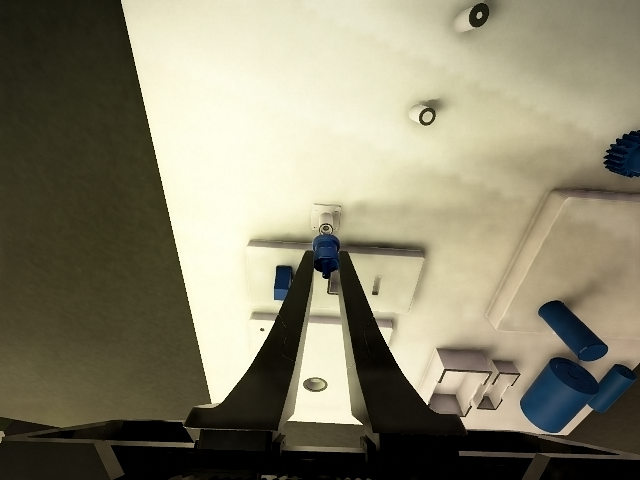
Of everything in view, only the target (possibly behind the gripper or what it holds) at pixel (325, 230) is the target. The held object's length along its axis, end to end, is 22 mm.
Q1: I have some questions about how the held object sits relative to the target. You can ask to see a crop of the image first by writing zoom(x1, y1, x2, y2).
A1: zoom(270, 200, 370, 300)
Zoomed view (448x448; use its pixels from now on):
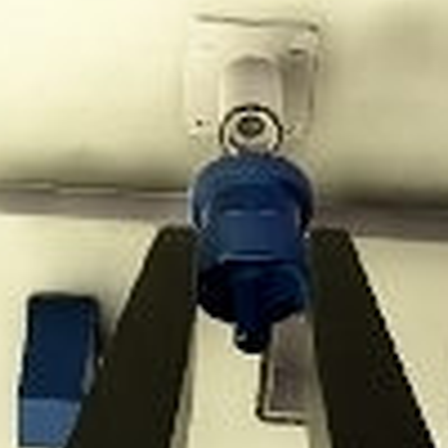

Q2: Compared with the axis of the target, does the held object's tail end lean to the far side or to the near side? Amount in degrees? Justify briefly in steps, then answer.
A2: If it were straight, the held object would be seen about 31° from end-on
It's seen about 47° from end-on
Its tail end leans 47 - 31 = 16° to the far side, so its leading end points to the near side
Answer: 16° to the far side

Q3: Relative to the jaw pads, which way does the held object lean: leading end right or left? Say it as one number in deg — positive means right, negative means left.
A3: -1

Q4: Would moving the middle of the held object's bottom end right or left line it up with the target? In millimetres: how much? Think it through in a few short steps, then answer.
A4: Leading end at [251, 192], target at [250, 134]
Gap along the axis ≈ 18.4 mm
Pushed straight on, it lands at [251, 119]
Its miss has a component of 0.4 px right
Scale that way ≈ 7.74 px/mm
Offset = 0.4 / 7.74 = 0.1 mm
Answer: 0.1 mm left

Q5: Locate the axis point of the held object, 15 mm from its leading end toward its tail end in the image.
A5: [251, 294]

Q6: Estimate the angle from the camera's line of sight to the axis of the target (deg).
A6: 28

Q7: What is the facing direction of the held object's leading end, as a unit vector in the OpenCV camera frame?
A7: [0.01, -0.72, 0.69]

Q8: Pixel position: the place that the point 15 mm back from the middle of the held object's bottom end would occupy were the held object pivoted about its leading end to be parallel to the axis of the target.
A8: [251, 265]

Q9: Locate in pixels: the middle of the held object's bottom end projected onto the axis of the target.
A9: [251, 209]

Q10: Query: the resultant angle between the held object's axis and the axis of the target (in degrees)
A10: 16
